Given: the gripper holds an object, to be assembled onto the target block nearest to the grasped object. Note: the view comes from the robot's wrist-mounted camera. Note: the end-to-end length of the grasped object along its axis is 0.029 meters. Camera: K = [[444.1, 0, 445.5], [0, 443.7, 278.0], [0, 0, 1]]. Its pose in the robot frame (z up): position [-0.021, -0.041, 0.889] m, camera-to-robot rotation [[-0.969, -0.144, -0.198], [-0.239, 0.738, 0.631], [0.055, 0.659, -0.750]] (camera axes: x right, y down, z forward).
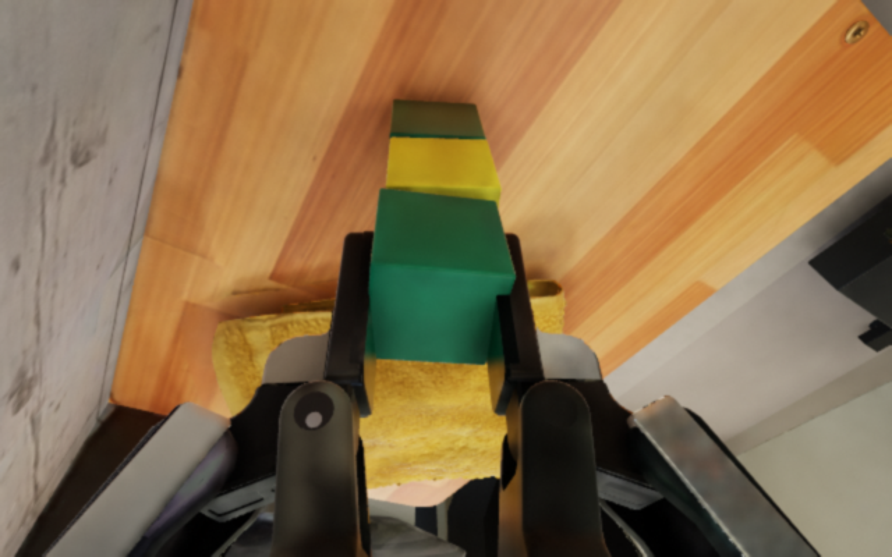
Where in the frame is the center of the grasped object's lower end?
(431, 241)
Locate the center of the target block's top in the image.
(441, 234)
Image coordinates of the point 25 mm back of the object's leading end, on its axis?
(434, 307)
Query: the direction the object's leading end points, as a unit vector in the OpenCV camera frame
[-0.05, -0.66, 0.75]
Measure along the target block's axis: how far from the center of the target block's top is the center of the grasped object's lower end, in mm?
2.7 mm
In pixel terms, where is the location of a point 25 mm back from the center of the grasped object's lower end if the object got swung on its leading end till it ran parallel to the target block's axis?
(434, 307)
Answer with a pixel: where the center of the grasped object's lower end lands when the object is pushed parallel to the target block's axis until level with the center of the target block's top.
(430, 235)
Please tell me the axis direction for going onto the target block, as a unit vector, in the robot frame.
[0.00, 0.00, -1.00]
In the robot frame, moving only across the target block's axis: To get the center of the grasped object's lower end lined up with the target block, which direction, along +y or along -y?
-y
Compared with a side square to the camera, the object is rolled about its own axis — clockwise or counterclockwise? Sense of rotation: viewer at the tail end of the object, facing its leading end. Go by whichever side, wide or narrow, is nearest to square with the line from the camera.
Clockwise
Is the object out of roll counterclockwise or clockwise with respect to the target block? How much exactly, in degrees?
Clockwise, 6°
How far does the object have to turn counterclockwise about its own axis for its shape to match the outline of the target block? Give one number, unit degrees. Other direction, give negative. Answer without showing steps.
6
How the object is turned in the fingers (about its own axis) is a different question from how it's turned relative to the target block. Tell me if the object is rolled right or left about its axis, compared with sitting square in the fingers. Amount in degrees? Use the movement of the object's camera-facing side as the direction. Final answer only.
Right, 7°
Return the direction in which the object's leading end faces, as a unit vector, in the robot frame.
[0.00, 0.00, -1.00]
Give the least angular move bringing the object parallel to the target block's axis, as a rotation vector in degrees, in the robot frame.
[0, 0, 0]
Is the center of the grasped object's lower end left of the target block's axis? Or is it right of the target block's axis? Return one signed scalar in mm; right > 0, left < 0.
-2.9
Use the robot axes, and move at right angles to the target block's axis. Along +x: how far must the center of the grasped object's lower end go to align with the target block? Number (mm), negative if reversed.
-2.8
